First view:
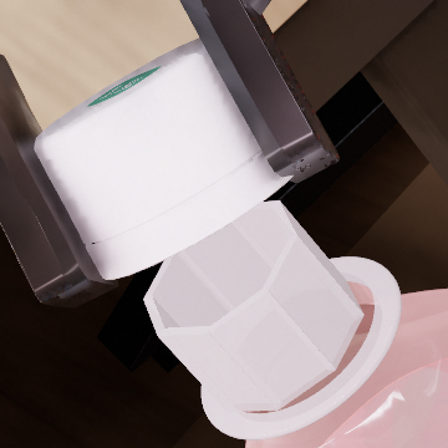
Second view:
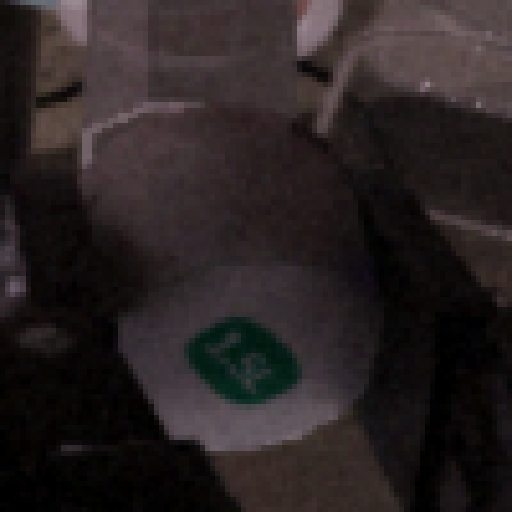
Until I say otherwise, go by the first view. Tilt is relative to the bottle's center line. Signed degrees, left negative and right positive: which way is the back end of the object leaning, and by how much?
+11°
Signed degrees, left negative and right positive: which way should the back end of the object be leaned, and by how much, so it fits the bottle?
-11°
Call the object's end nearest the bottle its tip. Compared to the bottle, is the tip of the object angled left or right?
Left.
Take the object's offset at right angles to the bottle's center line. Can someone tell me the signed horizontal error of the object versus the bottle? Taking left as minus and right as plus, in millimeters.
+2.4 mm
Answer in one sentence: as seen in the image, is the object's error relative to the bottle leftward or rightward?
Its error is rightward.
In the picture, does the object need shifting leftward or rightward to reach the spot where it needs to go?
It needs shifting leftward.
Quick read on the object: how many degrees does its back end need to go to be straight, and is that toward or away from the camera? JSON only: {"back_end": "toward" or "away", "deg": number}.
{"back_end": "toward", "deg": 22}
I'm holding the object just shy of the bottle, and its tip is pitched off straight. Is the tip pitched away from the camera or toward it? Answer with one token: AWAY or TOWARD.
TOWARD
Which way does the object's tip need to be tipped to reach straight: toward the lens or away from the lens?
Away from the lens, by 22°.
